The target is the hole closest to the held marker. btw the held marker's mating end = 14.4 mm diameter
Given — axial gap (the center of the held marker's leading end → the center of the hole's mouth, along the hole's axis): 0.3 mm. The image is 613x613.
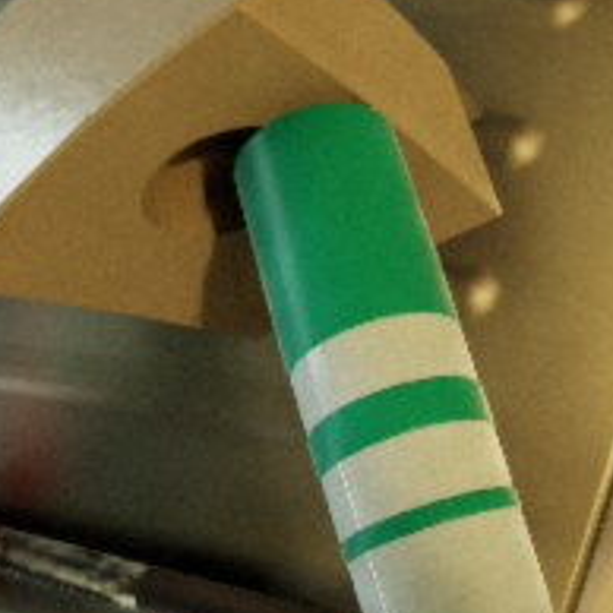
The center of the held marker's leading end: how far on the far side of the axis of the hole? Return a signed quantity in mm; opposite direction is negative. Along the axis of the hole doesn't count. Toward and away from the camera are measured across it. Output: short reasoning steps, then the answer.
Leading end at (313, 151), hole at (234, 184)
Gap along the axis ≈ 0.3 mm
Pushed straight in, it lands at (312, 149)
Its miss has a component of 12.2 px closer to the camera
Scale that way ≈ 5.86 px/mm
Offset = 12.2 / 5.86 = 2.1 mm
Answer: -2.1
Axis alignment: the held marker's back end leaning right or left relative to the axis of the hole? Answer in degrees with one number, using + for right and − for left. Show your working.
Leading end at (313, 151)
30 mm back along its center line: (404, 444)
If it were straight, that would be at (399, 447)
The difference has a component of 4.9 px right
At about 12.6 px/mm, that's 4.9 / 12.6 = 0.4 mm
Its back end leans asin(0.4 / 30) = 1° that way, so its leading end points left
Answer: +1
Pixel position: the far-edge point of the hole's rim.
(249, 227)
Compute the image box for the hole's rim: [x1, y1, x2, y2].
[142, 125, 325, 236]
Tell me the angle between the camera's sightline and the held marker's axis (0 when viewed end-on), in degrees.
54°
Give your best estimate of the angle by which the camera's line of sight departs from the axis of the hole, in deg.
55°
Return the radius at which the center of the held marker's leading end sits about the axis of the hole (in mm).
7.9 mm
